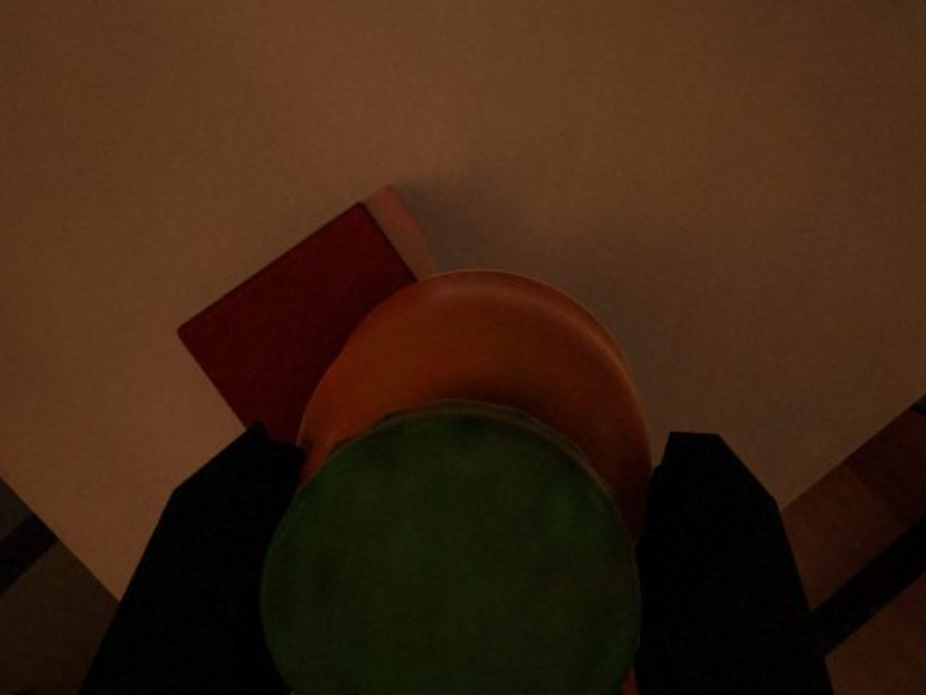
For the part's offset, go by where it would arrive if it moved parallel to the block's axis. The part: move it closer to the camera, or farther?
Farther
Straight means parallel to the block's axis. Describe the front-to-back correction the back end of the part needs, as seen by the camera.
Leaning toward the camera
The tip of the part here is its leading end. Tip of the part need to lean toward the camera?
No
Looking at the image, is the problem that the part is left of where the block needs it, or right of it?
It's right of it.
